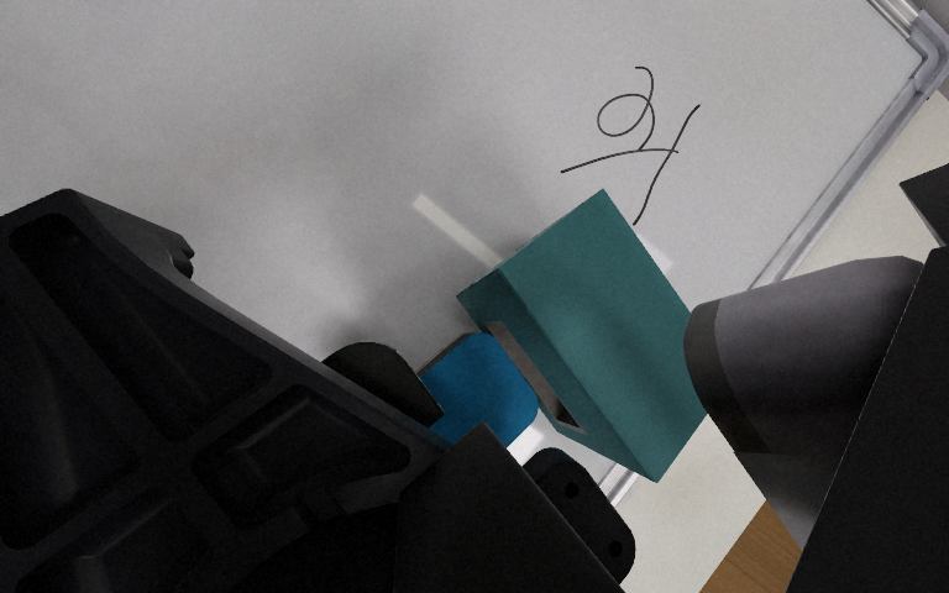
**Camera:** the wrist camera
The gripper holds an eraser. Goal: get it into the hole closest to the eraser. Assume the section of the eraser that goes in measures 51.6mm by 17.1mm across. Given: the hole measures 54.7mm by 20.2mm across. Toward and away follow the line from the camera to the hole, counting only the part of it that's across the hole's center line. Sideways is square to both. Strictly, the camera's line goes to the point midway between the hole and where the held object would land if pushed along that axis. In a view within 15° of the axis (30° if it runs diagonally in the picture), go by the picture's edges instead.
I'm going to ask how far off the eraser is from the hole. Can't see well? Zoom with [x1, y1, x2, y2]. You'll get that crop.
[400, 270, 630, 500]
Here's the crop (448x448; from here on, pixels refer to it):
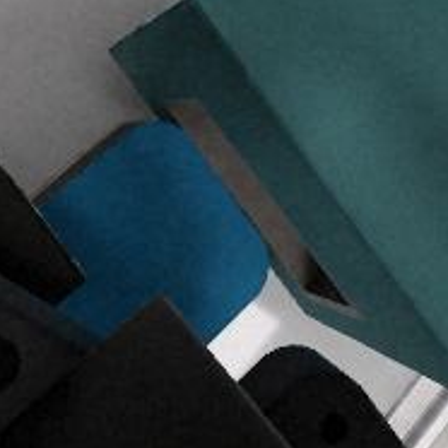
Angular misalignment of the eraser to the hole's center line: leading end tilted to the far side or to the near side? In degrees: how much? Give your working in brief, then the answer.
If it were straight, the eraser would be seen about 75° from end-on
It's seen about 73° from end-on
Its back end leans 75 - 73 = 2° to the near side, so its leading end points to the far side
Answer: Far side, 2°
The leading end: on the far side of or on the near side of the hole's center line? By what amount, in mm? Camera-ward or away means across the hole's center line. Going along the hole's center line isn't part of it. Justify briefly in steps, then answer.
Leading end at [213, 183], hole at [256, 205]
Gap along the axis ≈ 0.0 mm
Pushed straight in, it lands at [213, 183]
Its miss has a component of 16.9 px to the far side
Scale that way ≈ 1.17 px/mm
Offset = 16.9 / 1.17 = 14.4 mm
Answer: Far side, 14.4 mm
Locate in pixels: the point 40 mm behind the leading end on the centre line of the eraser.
[86, 295]
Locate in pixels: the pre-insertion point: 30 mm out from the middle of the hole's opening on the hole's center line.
[155, 302]
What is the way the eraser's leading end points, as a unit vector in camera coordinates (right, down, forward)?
[0.76, -0.56, 0.33]
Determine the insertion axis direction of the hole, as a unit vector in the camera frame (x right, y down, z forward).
[0.75, -0.58, 0.31]
